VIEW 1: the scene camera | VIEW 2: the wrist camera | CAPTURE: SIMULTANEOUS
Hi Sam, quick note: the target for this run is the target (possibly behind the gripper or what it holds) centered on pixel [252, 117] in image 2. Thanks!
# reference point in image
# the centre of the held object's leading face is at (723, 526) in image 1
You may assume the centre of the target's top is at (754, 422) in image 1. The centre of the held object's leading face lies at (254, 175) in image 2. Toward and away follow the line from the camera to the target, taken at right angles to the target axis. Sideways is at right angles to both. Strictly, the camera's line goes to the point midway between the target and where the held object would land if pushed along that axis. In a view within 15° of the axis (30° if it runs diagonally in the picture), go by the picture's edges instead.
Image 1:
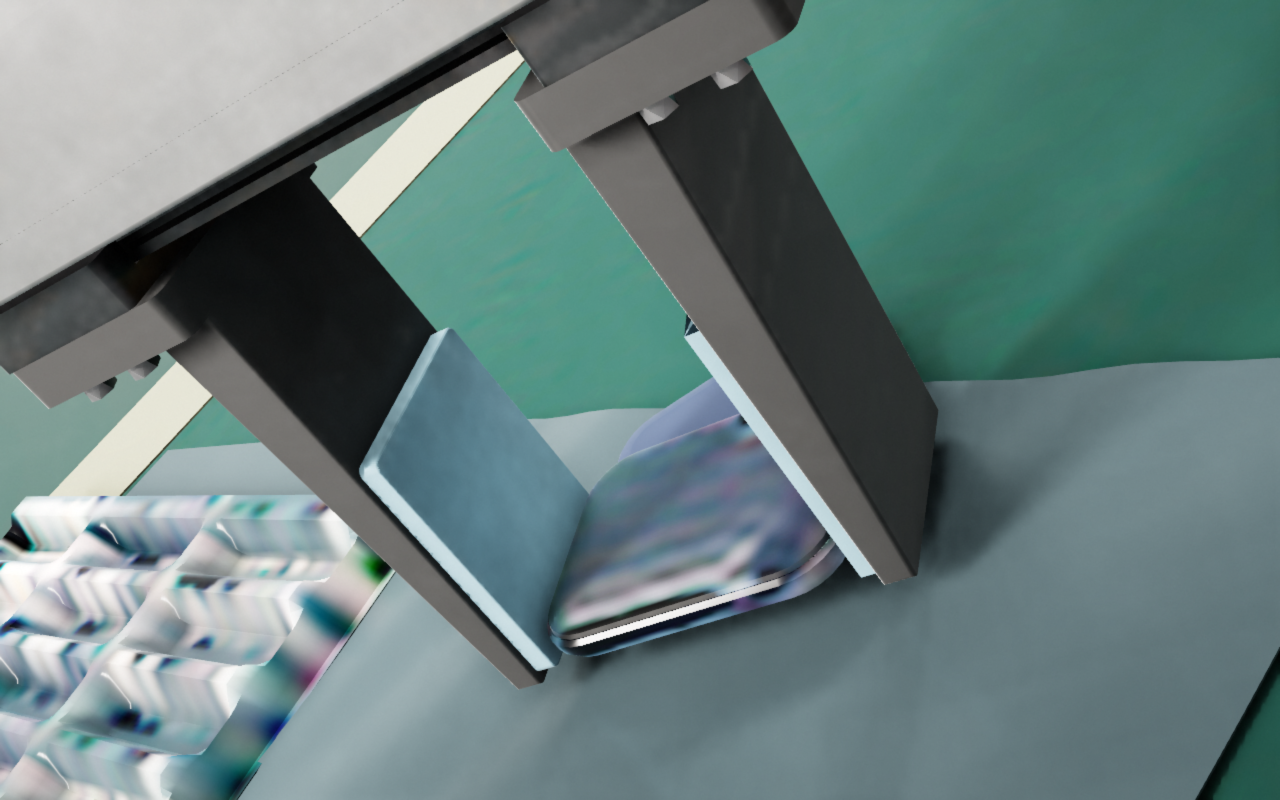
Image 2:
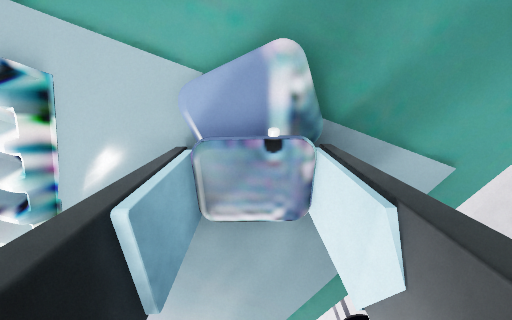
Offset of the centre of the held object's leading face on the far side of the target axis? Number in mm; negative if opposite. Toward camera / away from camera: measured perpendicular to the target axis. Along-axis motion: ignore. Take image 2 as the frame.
22.2
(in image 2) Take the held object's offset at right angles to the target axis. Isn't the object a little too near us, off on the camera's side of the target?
No
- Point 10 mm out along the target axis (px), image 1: (717, 374)
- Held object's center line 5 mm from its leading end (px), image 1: (702, 501)
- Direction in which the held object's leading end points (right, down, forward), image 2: [-0.01, -0.36, 0.93]
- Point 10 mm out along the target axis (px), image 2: (252, 122)
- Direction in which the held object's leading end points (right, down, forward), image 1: [0.56, 0.70, 0.45]
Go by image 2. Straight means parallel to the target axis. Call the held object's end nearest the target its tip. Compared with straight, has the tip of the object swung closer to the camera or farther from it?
farther
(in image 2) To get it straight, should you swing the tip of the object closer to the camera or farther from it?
closer
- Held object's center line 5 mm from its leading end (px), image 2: (254, 181)
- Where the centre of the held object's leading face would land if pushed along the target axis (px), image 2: (254, 172)
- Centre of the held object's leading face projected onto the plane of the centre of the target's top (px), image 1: (731, 536)
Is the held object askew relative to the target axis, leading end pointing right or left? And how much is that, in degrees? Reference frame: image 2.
0 degrees
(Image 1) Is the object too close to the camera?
Yes.
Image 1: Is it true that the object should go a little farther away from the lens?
Yes
